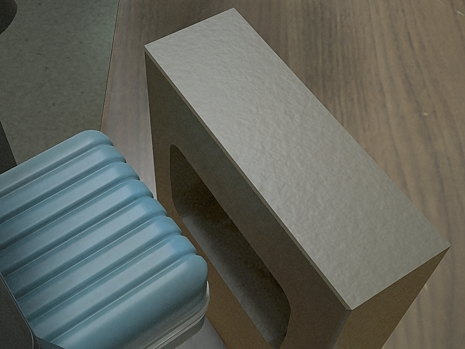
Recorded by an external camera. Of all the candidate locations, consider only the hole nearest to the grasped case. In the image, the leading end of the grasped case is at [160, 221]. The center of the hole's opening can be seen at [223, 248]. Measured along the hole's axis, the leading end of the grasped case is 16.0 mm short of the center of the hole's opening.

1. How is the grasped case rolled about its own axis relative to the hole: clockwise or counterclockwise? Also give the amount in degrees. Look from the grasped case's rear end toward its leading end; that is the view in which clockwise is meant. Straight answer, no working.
1° clockwise
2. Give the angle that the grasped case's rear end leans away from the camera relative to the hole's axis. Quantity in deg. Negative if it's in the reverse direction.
-1
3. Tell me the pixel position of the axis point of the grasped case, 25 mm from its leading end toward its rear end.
[99, 257]
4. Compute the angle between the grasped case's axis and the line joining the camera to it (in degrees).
76
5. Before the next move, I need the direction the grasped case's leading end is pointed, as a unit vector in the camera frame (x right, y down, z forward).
[0.80, -0.48, 0.36]
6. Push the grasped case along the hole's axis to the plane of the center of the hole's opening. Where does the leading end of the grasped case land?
[198, 201]
